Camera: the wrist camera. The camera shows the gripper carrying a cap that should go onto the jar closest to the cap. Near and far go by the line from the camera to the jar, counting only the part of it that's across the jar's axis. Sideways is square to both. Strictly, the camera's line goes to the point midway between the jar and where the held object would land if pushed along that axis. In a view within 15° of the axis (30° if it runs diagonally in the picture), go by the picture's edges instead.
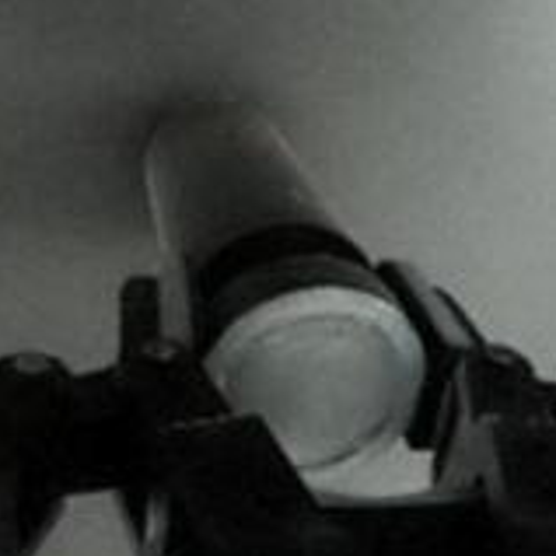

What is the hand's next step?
It's lined up and straight, so slide it straight on.

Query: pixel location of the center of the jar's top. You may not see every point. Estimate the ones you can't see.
(282, 318)

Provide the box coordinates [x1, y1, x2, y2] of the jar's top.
[180, 223, 380, 403]

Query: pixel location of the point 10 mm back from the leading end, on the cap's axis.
(308, 387)

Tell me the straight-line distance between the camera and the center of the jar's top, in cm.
16.6 cm

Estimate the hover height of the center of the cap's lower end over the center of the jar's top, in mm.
14 mm

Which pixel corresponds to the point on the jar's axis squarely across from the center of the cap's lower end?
(299, 356)

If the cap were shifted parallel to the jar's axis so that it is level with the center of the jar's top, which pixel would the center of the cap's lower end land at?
(280, 318)
